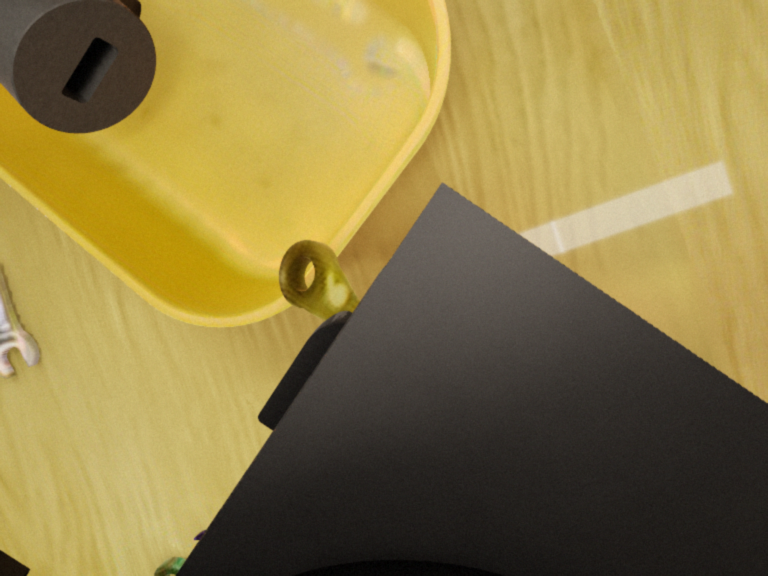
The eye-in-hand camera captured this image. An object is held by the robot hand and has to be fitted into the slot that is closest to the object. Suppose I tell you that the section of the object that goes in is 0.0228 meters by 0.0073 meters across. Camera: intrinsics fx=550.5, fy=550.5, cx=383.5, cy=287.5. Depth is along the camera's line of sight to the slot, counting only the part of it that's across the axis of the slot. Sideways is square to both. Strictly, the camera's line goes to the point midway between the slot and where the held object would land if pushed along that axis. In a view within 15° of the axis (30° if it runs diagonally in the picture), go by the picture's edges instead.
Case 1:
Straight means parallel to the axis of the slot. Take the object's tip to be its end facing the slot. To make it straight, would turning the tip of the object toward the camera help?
Yes
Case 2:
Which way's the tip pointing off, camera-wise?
Away from the camera.
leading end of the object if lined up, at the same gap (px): [282, 262]
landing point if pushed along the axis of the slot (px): [97, 66]
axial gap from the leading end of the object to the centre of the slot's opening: 123 mm
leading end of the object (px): [290, 256]
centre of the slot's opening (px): [90, 71]
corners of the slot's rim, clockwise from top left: [95, 35], [120, 49], [86, 104], [60, 93]
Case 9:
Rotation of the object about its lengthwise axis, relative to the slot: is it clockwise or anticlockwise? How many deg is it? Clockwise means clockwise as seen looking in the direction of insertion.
anticlockwise, 9°
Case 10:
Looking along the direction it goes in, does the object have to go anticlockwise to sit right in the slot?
No
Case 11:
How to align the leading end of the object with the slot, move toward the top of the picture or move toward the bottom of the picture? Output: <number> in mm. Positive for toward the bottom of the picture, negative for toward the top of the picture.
3
